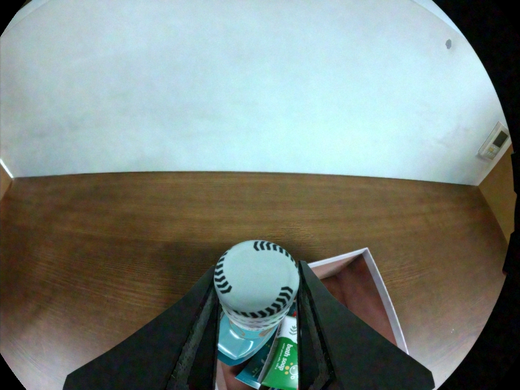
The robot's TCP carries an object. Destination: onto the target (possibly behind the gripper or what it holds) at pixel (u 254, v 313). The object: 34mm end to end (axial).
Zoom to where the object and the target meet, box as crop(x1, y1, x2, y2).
crop(190, 230, 320, 360)
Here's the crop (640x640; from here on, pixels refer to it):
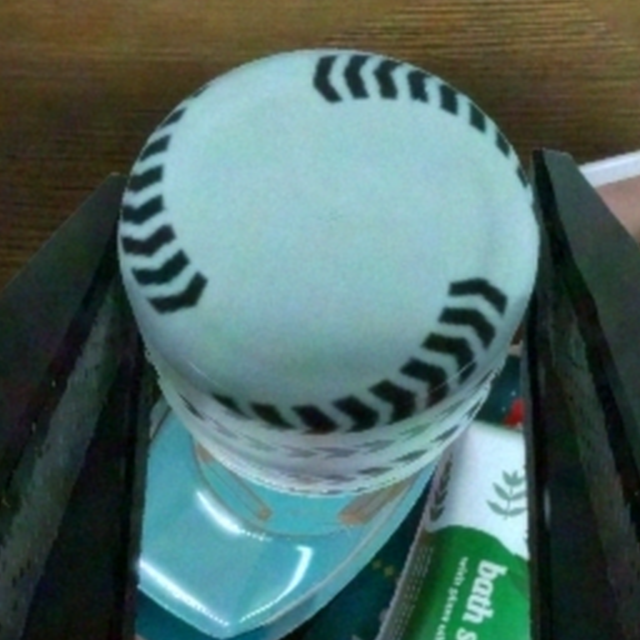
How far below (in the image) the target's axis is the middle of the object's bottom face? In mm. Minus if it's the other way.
-6.4
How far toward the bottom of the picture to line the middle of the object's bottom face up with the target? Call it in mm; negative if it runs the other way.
+6.4
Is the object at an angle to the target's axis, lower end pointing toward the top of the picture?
no
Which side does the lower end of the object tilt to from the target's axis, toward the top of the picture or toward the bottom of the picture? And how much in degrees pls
down, 6°
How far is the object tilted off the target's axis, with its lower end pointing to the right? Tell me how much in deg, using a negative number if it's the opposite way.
+4
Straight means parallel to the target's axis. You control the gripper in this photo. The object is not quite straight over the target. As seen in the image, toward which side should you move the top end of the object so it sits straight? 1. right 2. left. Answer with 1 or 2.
1
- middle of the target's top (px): (318, 410)
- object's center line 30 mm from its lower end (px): (328, 238)
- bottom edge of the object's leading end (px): (323, 498)
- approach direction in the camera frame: [-0.10, 0.62, 0.78]
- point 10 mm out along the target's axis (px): (325, 400)
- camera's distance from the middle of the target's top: 11.3 cm
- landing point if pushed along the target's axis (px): (319, 352)
